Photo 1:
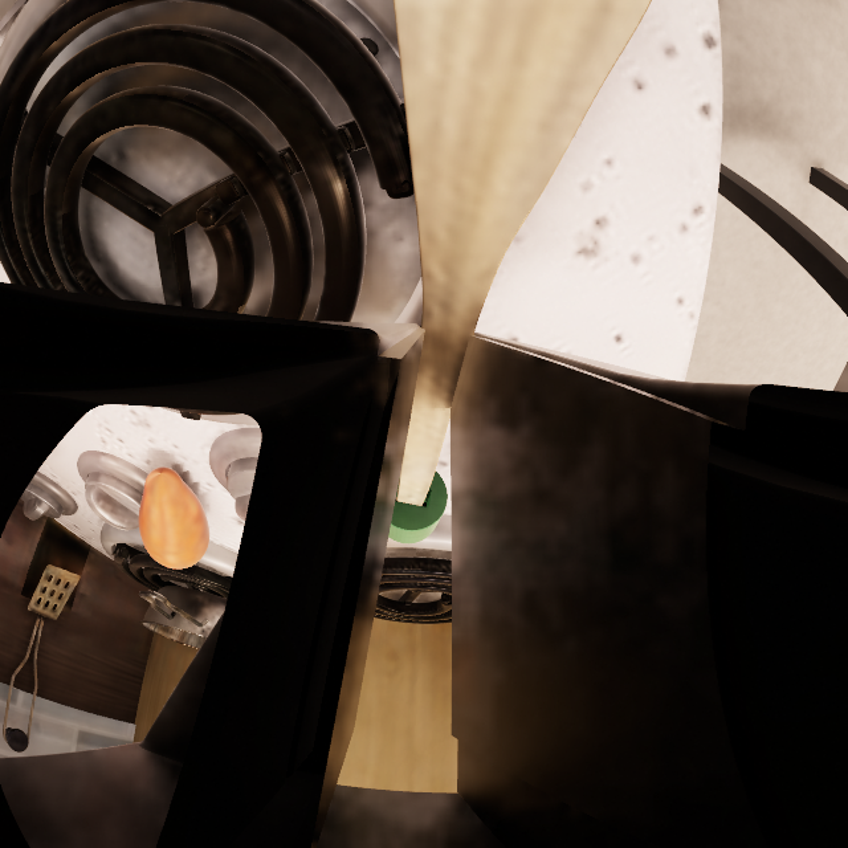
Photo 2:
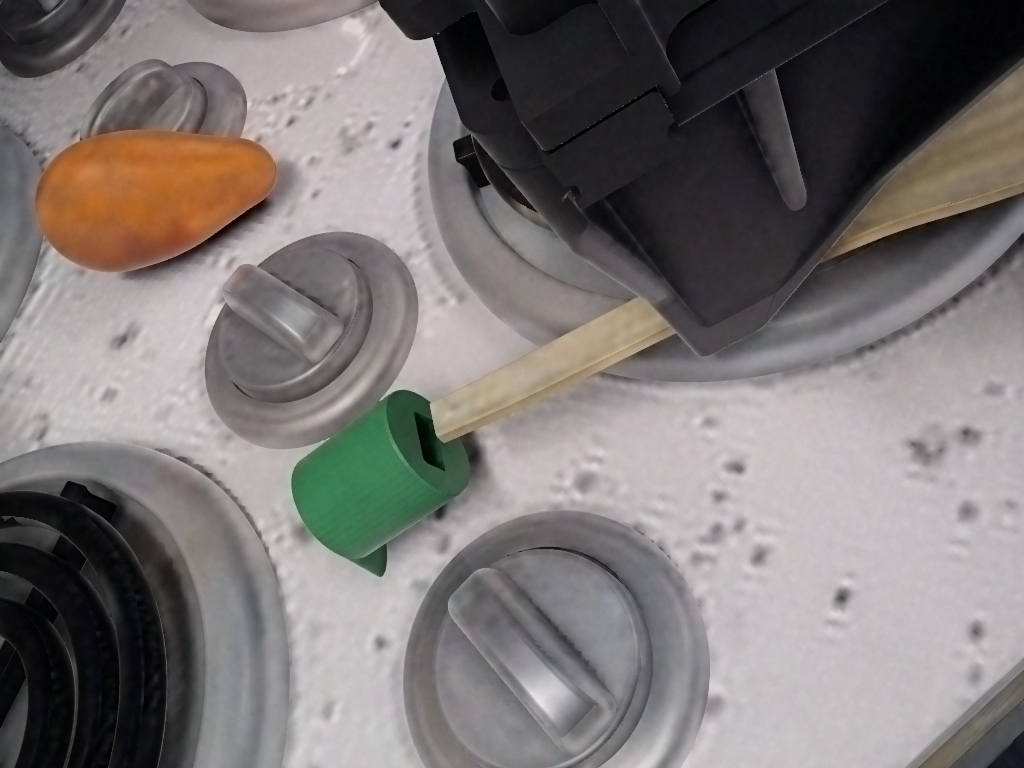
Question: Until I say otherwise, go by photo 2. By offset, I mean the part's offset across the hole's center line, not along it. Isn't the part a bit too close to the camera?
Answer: Yes

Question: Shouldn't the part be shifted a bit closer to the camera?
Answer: No

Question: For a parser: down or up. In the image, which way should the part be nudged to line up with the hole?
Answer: down

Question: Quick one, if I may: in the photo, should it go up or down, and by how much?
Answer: Down, 1.9 mm

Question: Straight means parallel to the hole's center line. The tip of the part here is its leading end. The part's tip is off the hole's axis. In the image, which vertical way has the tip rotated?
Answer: Up

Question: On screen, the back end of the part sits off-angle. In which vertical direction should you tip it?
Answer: Up

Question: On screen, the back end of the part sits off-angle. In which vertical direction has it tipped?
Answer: Down

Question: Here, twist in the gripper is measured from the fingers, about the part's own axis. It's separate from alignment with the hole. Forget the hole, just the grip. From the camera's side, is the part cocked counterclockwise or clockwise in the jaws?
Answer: clockwise

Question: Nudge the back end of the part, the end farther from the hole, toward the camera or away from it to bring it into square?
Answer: Toward the camera

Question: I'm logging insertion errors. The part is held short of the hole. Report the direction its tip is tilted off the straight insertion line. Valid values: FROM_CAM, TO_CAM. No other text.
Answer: TO_CAM

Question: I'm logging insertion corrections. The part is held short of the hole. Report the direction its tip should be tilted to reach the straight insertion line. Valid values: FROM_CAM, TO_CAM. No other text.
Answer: FROM_CAM
